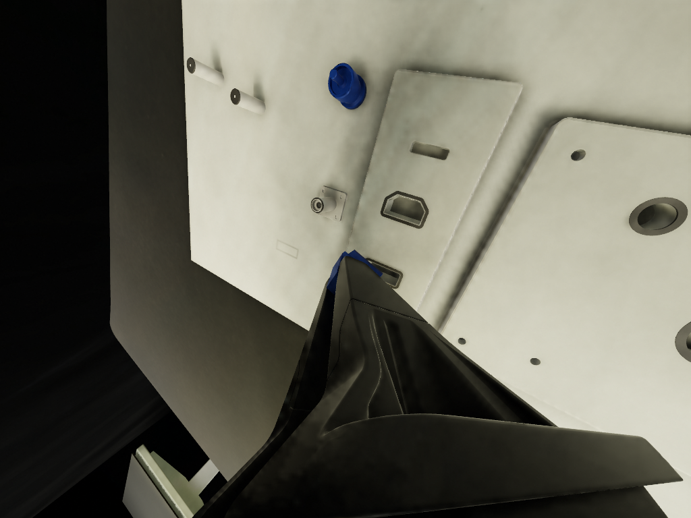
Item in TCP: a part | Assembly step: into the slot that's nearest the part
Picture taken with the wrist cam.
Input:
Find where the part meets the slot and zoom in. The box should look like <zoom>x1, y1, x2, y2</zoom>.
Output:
<zoom>310, 210, 410, 310</zoom>
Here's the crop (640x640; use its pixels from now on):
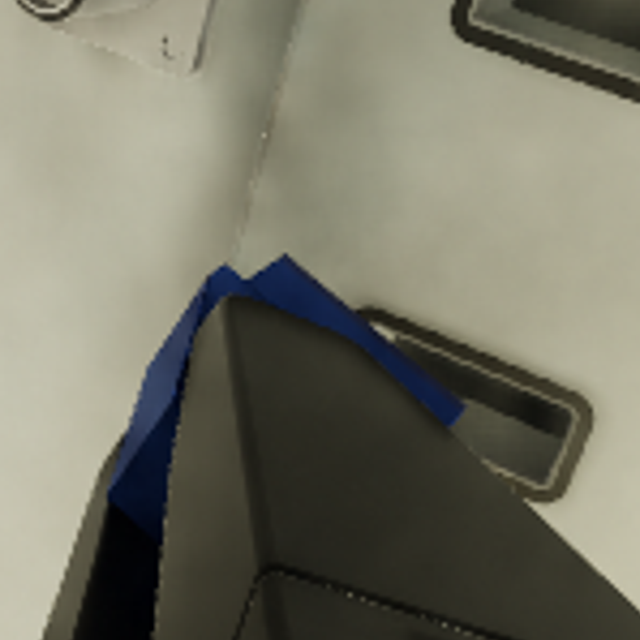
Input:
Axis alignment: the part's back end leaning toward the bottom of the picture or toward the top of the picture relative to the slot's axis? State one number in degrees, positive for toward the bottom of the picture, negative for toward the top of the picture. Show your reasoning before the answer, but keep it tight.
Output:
Leading end at [351, 358]
10 mm back along its center line: [298, 407]
If it were straight, that would be at [301, 400]
The difference has a component of 7.9 px toward the bottom of the picture
At about 13.22 px/mm, that's 7.9 / 13.22 = 0.6 mm
Its back end leans asin(0.6 / 10) = 3° that way, so its leading end points toward the top of the picture
=> 3
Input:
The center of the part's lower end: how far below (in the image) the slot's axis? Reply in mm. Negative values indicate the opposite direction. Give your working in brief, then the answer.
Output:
Leading end at [351, 358], slot at [455, 404]
Gap along the axis ≈ 16.8 mm
Pushed straight in, it lands at [420, 302]
Its miss has a component of 96.6 px toward the top of the picture
Scale that way ≈ 10.81 px/mm
Offset = 96.6 / 10.81 = 8.9 mm
=> -8.9
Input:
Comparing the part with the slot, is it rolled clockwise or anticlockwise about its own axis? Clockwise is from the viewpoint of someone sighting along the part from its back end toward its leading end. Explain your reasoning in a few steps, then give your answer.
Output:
Across its leading end, its midline runs from [263, 283] to [442, 435]
Matched to the slot, that would run from [250, 313] to [459, 406]
So it's rolled about 18° clockwise
=> Clockwise
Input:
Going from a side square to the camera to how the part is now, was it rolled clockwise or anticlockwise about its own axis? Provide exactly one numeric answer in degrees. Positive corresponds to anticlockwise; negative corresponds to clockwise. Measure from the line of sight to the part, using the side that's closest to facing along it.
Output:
9
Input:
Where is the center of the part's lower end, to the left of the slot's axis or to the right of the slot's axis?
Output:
Left
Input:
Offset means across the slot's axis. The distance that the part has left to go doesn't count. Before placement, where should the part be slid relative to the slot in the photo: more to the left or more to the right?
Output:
It should be slid more to the right.
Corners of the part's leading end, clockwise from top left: [285, 252], [468, 406], [418, 464], [242, 313]
